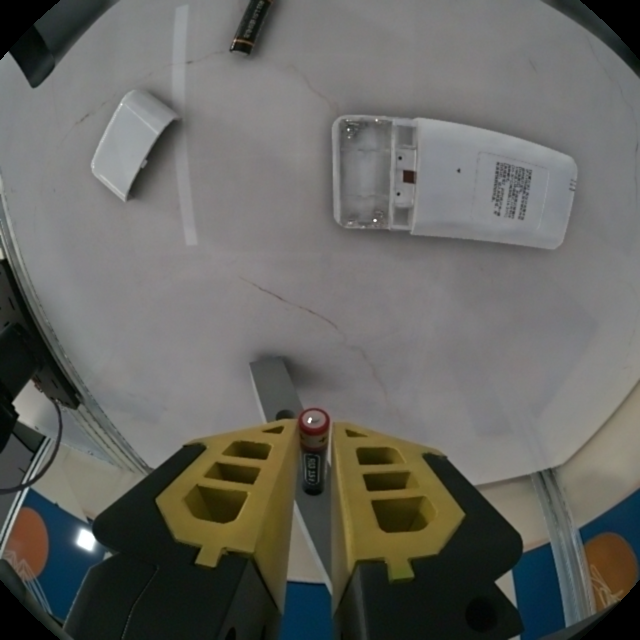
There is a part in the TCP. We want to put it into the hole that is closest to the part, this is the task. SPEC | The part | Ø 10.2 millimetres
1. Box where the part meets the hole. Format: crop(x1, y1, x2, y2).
crop(260, 430, 370, 540)
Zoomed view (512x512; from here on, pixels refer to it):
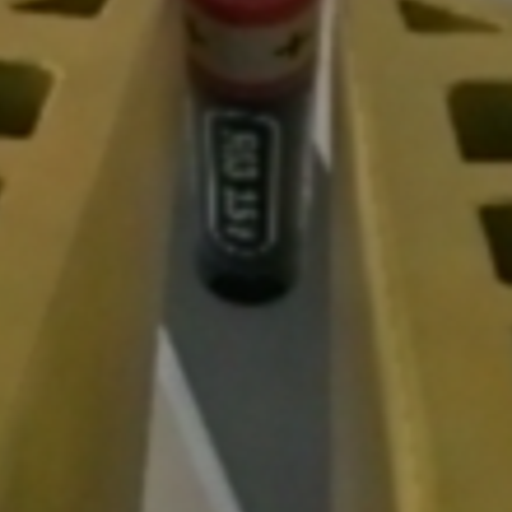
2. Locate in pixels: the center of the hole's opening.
(249, 256)
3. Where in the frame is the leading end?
(251, 231)
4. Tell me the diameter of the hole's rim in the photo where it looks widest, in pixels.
113 px
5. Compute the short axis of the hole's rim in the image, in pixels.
99 px
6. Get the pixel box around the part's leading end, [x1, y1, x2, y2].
[196, 184, 307, 278]
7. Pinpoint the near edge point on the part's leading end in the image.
(249, 278)
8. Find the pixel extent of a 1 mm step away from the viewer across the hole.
8.9
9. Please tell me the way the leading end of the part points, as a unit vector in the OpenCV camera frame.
[-0.02, 0.85, 0.52]
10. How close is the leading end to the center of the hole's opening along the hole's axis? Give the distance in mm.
11 mm
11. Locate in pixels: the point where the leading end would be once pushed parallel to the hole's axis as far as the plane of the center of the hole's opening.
(249, 270)
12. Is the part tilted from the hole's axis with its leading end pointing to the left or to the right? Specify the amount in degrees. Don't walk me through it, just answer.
Right, 1.3°
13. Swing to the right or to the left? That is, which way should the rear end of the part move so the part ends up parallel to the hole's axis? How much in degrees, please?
Right, 1.3°
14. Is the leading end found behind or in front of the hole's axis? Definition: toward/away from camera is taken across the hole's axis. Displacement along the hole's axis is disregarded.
In front
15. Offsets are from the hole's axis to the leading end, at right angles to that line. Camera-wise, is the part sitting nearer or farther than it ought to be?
nearer
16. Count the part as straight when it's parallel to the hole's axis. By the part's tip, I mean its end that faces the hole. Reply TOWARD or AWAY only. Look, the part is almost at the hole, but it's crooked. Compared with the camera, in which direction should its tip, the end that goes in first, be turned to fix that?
AWAY
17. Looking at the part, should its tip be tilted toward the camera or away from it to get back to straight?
away
